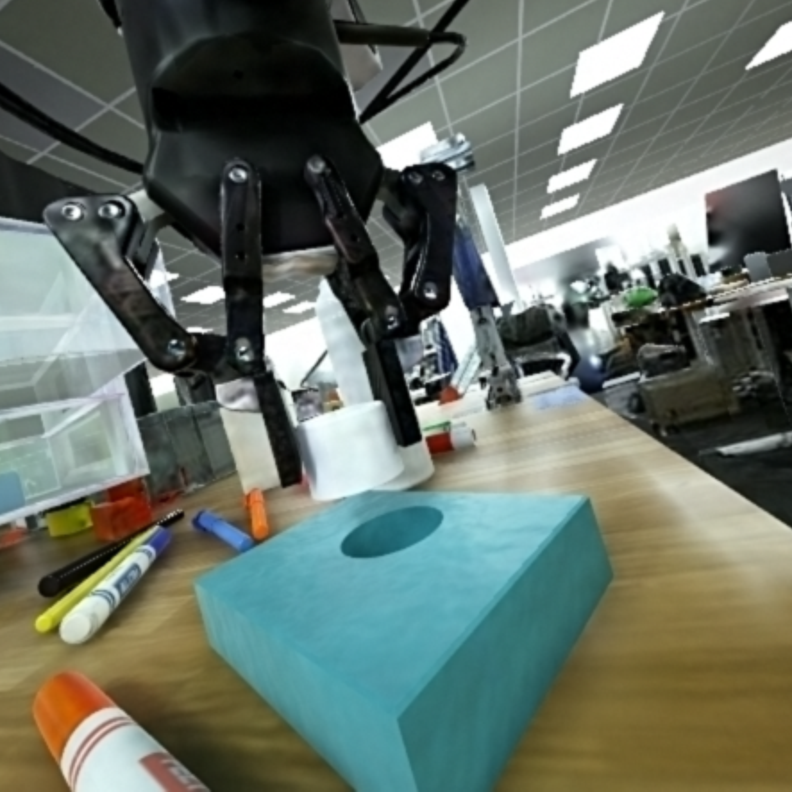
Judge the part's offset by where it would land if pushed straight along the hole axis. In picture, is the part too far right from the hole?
No
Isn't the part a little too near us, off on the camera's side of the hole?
No
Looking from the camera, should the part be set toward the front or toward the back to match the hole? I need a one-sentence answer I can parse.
It should be set toward the front.
